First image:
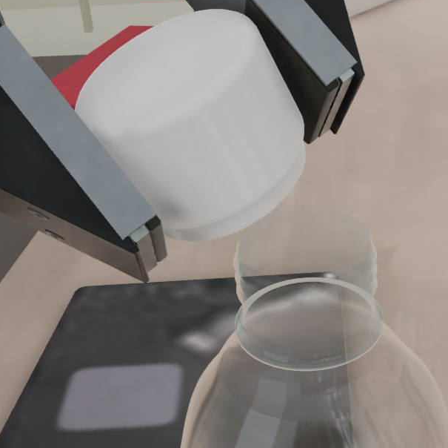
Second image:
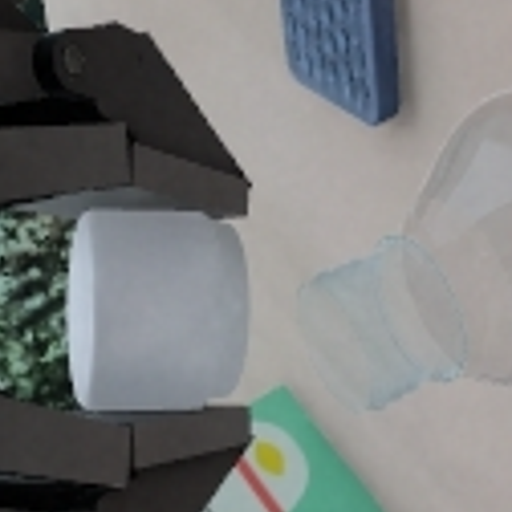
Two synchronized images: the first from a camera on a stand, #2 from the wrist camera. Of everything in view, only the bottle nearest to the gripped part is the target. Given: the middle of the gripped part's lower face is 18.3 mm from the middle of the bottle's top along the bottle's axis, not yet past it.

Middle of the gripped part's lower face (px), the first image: (227, 180)
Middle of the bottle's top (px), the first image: (304, 250)
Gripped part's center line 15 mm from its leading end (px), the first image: (188, 113)
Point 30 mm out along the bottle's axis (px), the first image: (296, 99)
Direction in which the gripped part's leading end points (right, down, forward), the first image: [0.39, 0.69, 0.61]
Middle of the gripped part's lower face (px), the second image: (223, 309)
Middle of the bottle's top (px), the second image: (342, 344)
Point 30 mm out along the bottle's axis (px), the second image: (191, 415)
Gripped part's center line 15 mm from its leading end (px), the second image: (135, 309)
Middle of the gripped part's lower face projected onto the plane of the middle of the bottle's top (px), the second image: (316, 269)
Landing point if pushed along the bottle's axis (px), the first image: (236, 271)

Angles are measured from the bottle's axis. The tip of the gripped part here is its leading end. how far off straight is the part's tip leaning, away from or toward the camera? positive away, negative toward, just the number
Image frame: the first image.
+11°

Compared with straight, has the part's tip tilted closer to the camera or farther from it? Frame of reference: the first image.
Farther from the camera.

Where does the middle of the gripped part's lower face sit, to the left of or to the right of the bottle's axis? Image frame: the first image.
Left

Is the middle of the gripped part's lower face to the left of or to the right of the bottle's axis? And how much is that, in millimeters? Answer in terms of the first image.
13 mm left

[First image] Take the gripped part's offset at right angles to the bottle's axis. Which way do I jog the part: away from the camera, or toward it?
away

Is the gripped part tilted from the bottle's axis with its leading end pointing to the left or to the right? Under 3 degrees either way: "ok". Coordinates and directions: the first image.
Right
